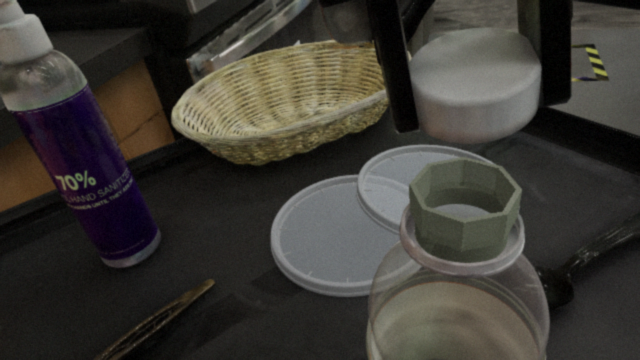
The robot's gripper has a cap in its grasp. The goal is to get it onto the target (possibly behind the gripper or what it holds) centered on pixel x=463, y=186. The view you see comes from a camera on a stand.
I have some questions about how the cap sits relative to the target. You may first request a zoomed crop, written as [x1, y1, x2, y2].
[300, 10, 610, 320]
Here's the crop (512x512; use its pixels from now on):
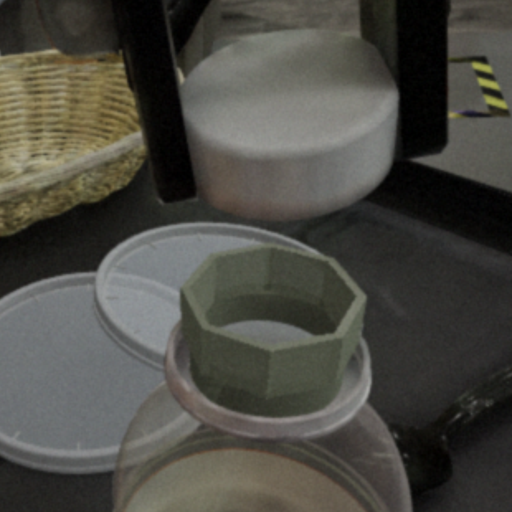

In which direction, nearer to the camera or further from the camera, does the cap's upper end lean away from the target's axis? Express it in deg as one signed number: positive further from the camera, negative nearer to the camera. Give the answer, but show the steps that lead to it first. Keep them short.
If it were straight, the cap would be seen about 63° from end-on
It's seen about 50° from end-on
Its upper end leans 63 - 50 = 13° nearer to the camera, so its leading end points further from the camera
Final answer: -13

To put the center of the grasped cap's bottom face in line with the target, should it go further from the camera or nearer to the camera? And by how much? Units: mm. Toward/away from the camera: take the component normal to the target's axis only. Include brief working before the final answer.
Leading end at [284, 152], target at [270, 291]
Gap along the axis ≈ 15.2 mm
Pushed straight on, it lands at [278, 226]
Its miss has a component of 65.0 px further from the camera
Scale that way ≈ 3.28 px/mm
Offset = 65.0 / 3.28 = 19.8 mm
Final answer: 19.8 mm nearer

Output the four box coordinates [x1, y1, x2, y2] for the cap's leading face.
[184, 92, 395, 223]

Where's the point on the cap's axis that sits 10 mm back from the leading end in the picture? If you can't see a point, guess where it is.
[282, 104]

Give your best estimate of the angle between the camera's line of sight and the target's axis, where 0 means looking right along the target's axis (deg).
52

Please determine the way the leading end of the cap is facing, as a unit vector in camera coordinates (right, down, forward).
[0.27, 0.65, 0.71]

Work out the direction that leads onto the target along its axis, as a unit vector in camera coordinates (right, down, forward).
[0.14, 0.80, 0.59]

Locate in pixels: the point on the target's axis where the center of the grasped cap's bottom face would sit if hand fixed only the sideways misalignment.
[276, 212]
